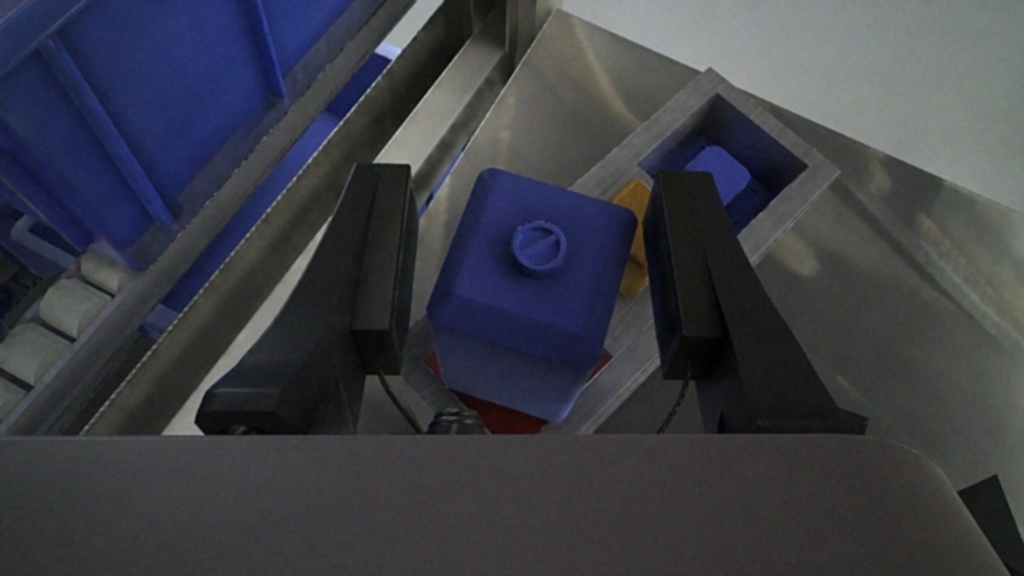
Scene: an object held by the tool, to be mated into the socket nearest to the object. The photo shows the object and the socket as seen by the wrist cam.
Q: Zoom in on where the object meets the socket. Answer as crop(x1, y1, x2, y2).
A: crop(370, 180, 710, 520)
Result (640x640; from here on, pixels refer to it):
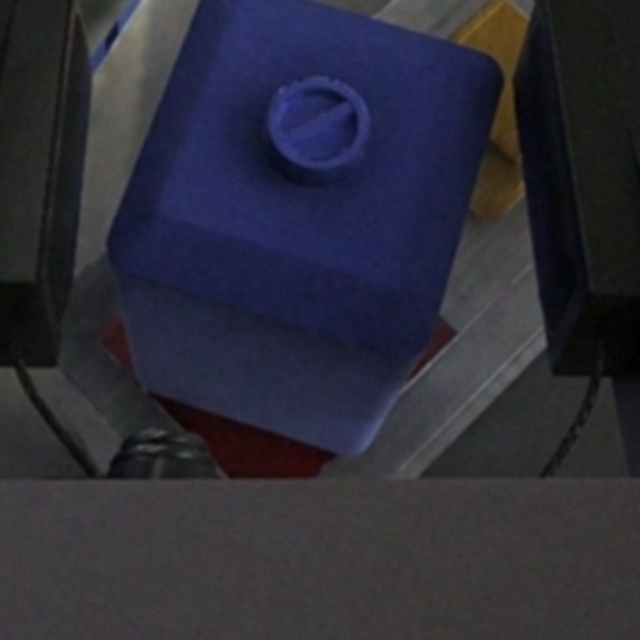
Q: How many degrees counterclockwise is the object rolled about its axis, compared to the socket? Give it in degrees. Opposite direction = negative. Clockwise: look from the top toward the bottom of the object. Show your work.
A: Across its bottom, its midline runs from (170, 268) to (399, 342)
Matched to the socket, that would run from (202, 222) to (370, 391)
So it's rolled about 28° counterclockwise
So: +28
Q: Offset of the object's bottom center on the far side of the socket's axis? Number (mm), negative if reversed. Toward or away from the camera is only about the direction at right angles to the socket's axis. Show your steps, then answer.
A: Bottom at (284, 305), socket at (275, 334)
Gap along the axis ≈ 2.4 mm
Pushed straight in, it lands at (284, 308)
Its miss has a component of 26.3 px to the far side
Scale that way ≈ 5.41 px/mm
Offset = 26.3 / 5.41 = 4.9 mm
So: +4.9
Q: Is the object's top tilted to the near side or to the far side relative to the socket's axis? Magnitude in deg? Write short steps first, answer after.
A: If it were straight, the object would be seen about 16° from end-on
It's seen about 17° from end-on
Its top leans 17 - 16 = 1° to the far side, so its bottom points to the near side
So: 1° to the far side
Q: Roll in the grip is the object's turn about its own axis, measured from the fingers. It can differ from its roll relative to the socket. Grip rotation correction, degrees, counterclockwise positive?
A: +17°
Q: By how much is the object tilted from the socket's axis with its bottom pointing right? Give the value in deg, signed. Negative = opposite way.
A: -1
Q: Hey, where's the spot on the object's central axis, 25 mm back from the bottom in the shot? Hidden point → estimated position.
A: (292, 260)
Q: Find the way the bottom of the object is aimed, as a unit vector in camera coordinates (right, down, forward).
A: [-0.04, 0.36, 0.93]
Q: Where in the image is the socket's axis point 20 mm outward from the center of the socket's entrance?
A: (279, 302)
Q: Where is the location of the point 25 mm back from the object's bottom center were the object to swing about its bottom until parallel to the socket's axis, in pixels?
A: (291, 261)
